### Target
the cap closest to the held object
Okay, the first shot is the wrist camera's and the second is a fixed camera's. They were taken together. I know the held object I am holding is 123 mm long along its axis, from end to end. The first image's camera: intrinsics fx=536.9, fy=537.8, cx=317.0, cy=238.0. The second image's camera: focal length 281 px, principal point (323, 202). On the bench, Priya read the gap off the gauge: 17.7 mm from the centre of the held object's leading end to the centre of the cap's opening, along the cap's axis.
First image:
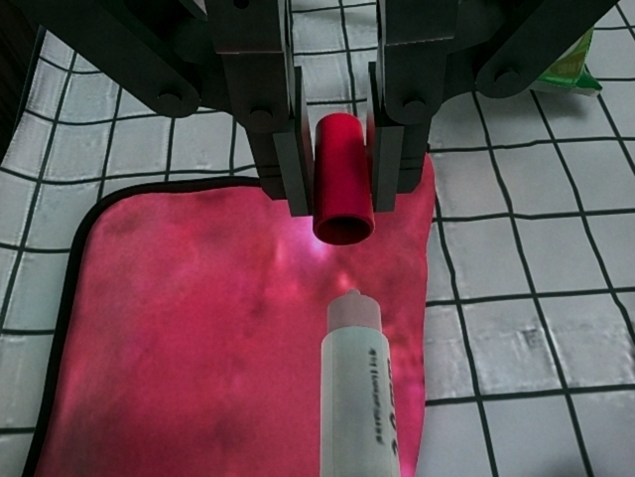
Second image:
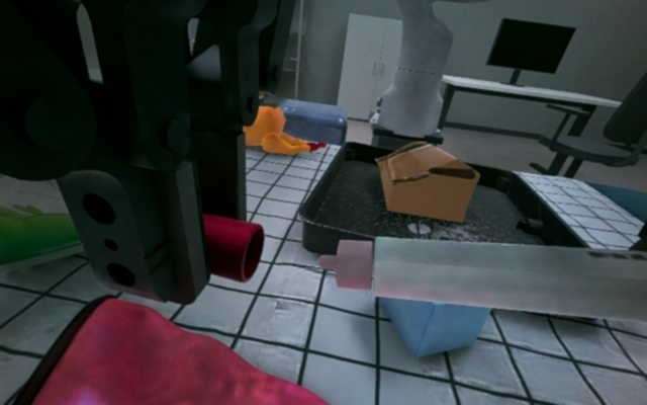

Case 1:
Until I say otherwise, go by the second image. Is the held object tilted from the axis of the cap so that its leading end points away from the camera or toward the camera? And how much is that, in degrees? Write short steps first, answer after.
Leading end at (317, 261)
50 mm back along its center line: (525, 277)
If it were straight, that would be at (509, 304)
The difference has a component of 18.3 px toward the camera
At about 2.51 px/mm, that's 18.3 / 2.51 = 7.3 mm
Its rear end leans asin(7.3 / 50) = 8° that way, so its leading end points away from the camera
So: Away, 8°

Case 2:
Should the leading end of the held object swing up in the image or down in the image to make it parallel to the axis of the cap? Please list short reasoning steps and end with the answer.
Leading end at (317, 261)
50 mm back along its center line: (525, 277)
If it were straight, that would be at (509, 304)
The difference has a component of 29.0 px up in the image
At about 4.2 px/mm, that's 29.0 / 4.2 = 6.9 mm
Its rear end leans asin(6.9 / 50) = 8° that way, so its leading end points down in the image
So: Up

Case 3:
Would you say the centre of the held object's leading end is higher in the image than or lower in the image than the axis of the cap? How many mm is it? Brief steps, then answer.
Leading end at (317, 261), cap at (254, 253)
Gap along the axis ≈ 17.7 mm
Pushed straight in, it lands at (256, 247)
Its miss has a component of 6.3 px up in the image
Scale that way ≈ 3.69 px/mm
Offset = 6.3 / 3.69 = 1.7 mm
So: Higher, 1.7 mm

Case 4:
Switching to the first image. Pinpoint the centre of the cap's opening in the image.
(343, 230)

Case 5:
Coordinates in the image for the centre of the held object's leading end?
(352, 289)

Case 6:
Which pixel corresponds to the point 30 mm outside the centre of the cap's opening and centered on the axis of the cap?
(349, 339)

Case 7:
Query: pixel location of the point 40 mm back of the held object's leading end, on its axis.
(359, 454)

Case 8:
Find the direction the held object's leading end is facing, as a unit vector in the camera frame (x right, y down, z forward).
[0.01, -0.73, 0.68]

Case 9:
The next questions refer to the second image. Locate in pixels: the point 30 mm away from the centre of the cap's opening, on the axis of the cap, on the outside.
(361, 277)

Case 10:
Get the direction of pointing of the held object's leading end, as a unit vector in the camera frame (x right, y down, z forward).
[-0.98, -0.03, 0.22]

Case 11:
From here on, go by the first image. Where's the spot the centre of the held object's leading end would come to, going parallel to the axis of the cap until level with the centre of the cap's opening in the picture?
(349, 228)
